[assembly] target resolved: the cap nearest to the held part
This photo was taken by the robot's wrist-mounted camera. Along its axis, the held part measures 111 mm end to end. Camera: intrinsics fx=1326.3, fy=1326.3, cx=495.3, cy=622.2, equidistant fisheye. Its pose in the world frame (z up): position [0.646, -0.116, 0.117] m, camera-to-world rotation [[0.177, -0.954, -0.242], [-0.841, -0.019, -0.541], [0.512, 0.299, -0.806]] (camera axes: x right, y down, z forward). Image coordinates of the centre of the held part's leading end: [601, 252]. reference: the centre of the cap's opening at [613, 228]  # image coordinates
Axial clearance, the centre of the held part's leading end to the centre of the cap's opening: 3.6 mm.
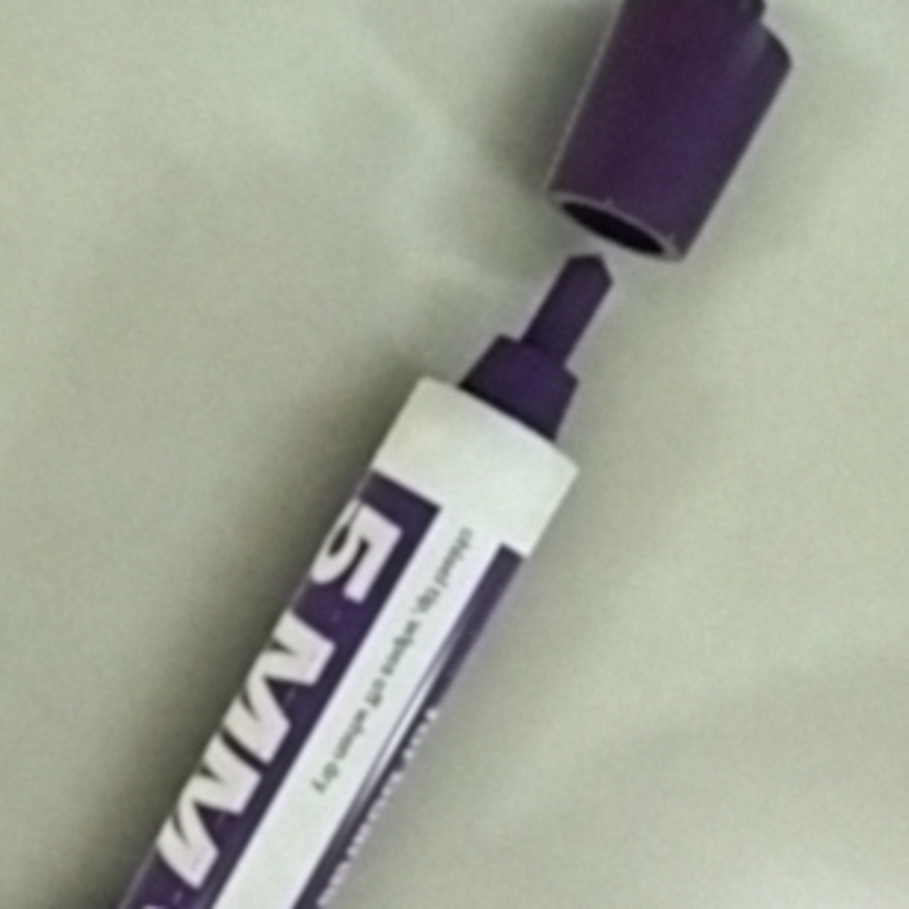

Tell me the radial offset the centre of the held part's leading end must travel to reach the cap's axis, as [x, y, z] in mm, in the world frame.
[-0.6, -2.0, -3.2]
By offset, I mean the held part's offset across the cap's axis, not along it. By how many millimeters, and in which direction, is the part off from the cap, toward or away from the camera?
3.8 mm toward the camera
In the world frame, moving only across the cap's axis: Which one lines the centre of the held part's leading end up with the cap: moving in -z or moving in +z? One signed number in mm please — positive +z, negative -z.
-3.2
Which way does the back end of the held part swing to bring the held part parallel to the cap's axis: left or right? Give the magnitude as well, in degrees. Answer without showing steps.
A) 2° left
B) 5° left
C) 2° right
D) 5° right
D
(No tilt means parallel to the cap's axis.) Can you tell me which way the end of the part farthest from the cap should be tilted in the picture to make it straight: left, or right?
Right
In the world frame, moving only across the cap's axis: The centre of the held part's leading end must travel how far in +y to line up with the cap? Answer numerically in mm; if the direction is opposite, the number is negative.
-2.0
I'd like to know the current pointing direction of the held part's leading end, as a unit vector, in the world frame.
[0.92, -0.39, 0.03]
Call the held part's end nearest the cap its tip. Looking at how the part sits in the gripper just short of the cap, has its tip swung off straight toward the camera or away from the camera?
Its tip has swung 2° away from the camera.
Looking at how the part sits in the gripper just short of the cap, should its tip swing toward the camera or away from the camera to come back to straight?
Its tip should swing 2° toward the camera.
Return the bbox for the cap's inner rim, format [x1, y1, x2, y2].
[561, 200, 664, 255]
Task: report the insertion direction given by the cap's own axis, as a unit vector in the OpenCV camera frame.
[0.43, -0.90, -0.07]
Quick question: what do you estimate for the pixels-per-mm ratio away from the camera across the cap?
2.3
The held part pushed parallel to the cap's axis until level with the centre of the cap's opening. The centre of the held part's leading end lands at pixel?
[617, 220]
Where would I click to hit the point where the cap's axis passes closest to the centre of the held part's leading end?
[597, 260]
